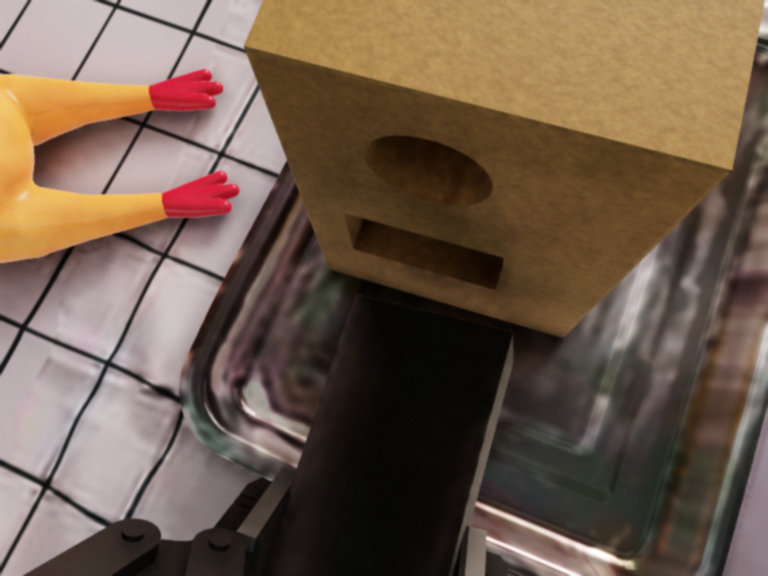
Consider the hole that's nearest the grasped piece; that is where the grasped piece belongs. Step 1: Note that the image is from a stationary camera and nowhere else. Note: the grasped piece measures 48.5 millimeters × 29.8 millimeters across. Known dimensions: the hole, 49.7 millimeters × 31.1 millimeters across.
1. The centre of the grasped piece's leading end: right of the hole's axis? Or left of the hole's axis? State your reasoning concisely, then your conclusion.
Leading end at [437, 327], hole at [423, 253]
Gap along the axis ≈ 20.1 mm
Pushed straight in, it lands at [455, 268]
Its miss has a component of 34.5 px right
Scale that way ≈ 3.18 px/mm
Offset = 34.5 / 3.18 = 10.8 mm
Answer: right

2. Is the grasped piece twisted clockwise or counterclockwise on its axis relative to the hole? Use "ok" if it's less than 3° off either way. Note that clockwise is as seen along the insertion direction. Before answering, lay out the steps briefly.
Across its leading end, its midline runs from [364, 310] to [514, 346]
Matched to the hole, that would run from [363, 306] to [513, 349]
So it's rolled about 9° counterclockwise
Answer: counterclockwise

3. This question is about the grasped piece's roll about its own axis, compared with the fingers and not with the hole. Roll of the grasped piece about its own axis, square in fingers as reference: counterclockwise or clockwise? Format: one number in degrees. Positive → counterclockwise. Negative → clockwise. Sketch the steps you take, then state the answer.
Across its leading end, its midline runs from [364, 310] to [514, 346]
Square in the fingers, that would run from [363, 306] to [513, 349]
So it's rolled about 9° counterclockwise
Answer: +9

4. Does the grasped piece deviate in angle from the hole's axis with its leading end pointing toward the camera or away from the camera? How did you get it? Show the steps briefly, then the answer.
If it were straight, the grasped piece would be seen about 77° from end-on
It's seen about 72° from end-on
Its rear end leans 77 - 72 = 5° toward the camera, so its leading end points away from the camera
Answer: away

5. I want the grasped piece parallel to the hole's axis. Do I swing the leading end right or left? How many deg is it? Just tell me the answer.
0°

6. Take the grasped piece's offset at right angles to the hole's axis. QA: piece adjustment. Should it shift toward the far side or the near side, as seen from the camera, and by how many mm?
Near side, 5.3 mm

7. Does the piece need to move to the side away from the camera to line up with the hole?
No
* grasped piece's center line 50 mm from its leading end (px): [389, 487]
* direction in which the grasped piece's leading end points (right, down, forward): [0.30, -0.89, 0.34]
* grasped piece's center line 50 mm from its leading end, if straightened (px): [388, 487]
